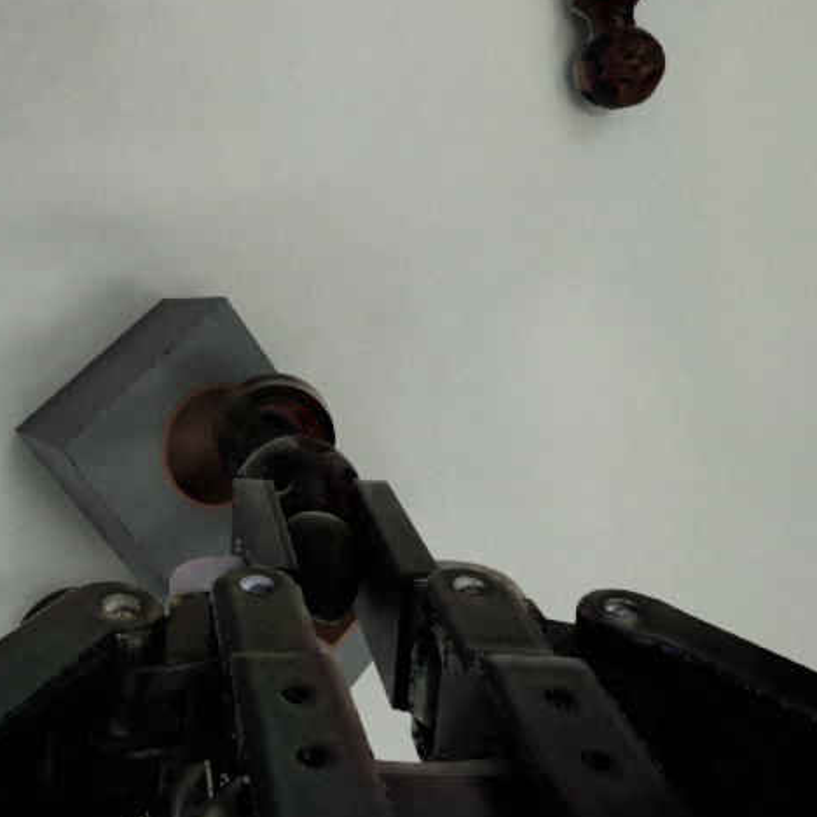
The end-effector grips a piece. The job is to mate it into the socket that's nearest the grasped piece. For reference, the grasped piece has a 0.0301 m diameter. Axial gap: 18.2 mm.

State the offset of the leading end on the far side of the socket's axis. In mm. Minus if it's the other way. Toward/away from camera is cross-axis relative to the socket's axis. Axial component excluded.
3.6
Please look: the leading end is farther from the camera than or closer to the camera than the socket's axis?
Farther
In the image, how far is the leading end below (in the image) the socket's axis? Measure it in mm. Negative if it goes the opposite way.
-7.3
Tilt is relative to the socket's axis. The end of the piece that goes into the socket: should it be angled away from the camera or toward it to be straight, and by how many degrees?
Toward the camera, 22°
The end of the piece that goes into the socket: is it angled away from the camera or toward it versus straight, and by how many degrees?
Away from the camera, 22°
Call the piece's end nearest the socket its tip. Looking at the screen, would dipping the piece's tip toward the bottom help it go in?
Yes
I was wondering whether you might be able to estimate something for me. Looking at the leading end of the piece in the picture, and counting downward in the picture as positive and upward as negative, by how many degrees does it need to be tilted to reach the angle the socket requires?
+17°
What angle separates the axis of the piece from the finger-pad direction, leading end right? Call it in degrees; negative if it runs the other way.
0
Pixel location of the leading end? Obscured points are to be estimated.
[272, 430]
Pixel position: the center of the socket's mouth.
[218, 446]
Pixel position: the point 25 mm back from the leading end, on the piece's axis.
[286, 465]
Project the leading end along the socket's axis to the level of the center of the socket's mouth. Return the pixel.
[235, 422]
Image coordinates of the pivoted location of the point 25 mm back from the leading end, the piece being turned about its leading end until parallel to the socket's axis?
[331, 442]
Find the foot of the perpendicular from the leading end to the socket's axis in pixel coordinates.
[253, 456]
